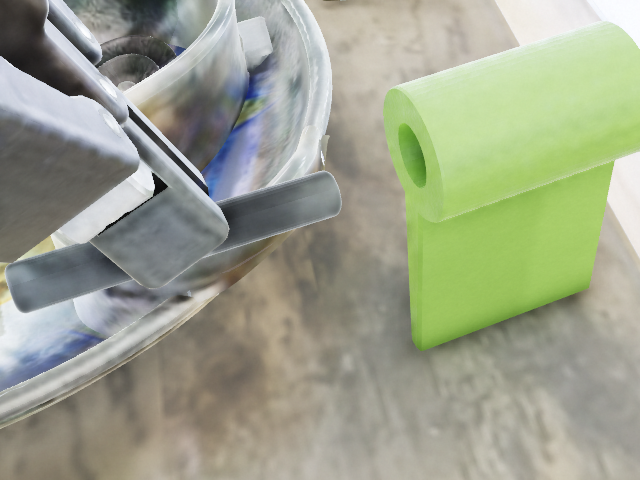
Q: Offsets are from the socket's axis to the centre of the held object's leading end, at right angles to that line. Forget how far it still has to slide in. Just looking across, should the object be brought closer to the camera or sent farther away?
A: closer

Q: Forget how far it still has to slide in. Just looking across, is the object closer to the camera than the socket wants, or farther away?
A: farther away

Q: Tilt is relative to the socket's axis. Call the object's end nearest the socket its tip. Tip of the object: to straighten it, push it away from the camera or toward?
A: Toward

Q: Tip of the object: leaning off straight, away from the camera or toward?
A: Away

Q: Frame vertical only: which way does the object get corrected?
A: Toward the top

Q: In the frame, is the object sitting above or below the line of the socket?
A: Below

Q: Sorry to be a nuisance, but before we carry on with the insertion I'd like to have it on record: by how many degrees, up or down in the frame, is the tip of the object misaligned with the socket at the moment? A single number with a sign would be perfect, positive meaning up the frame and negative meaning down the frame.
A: -2°

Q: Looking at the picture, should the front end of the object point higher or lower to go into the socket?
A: higher

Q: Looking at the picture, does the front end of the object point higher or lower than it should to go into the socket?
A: lower
